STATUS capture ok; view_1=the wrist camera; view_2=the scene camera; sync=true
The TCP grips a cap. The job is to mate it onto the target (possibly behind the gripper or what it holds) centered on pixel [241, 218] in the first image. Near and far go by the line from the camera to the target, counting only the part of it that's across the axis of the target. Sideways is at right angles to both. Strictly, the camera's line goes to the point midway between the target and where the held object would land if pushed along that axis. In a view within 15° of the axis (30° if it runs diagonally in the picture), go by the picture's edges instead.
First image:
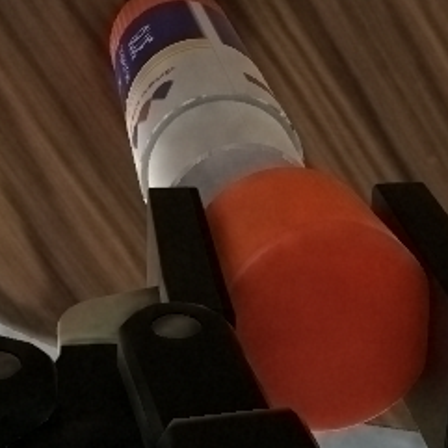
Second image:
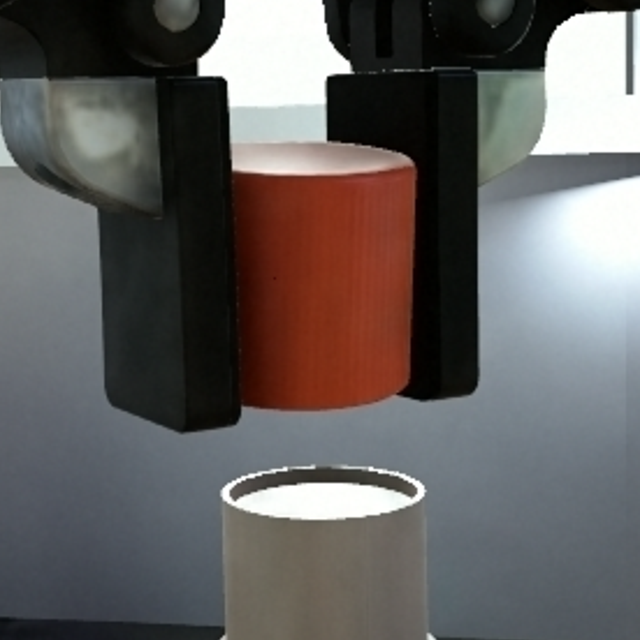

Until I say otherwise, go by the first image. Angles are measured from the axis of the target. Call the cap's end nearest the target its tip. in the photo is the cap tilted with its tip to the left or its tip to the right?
left

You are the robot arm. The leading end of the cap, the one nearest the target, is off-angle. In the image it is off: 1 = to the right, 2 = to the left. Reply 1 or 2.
2

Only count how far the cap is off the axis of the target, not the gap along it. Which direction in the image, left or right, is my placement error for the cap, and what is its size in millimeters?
Right, 3.1 mm

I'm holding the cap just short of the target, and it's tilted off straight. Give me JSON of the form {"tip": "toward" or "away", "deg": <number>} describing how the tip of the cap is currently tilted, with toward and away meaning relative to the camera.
{"tip": "away", "deg": 6}

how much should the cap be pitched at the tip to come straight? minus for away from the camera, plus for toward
+6°

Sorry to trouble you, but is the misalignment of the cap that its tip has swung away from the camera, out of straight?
Yes

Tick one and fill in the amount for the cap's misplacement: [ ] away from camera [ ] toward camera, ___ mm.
Away from camera, 1.7 mm
